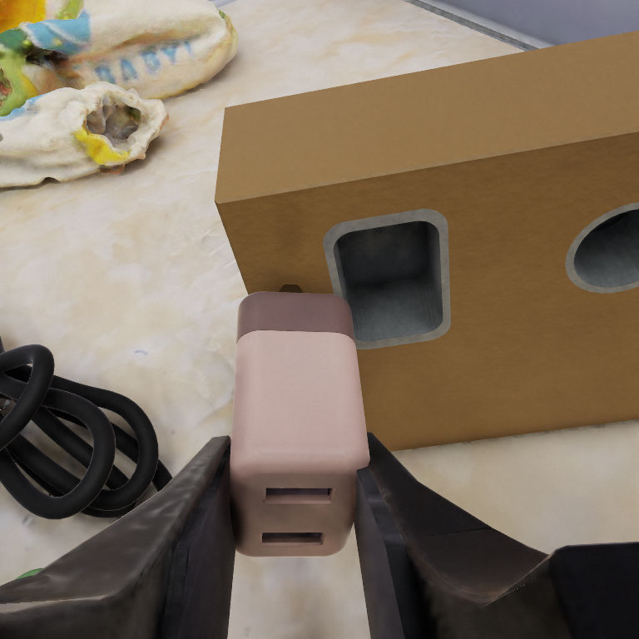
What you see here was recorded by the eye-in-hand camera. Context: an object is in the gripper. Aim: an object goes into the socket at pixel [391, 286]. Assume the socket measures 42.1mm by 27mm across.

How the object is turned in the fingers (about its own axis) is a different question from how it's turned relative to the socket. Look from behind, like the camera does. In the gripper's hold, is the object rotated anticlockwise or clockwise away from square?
It's rotated clockwise by 7 degrees.
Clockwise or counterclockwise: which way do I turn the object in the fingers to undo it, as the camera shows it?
counterclockwise
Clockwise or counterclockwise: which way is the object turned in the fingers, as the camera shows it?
clockwise
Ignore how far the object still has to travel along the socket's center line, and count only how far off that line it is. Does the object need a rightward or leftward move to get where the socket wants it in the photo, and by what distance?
Rightward, 27.9 mm
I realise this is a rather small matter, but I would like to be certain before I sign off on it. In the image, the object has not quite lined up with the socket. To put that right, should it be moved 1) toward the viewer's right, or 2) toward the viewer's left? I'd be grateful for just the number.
1
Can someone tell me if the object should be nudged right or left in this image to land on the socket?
It should be nudged right.
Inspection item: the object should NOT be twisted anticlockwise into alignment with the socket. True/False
False
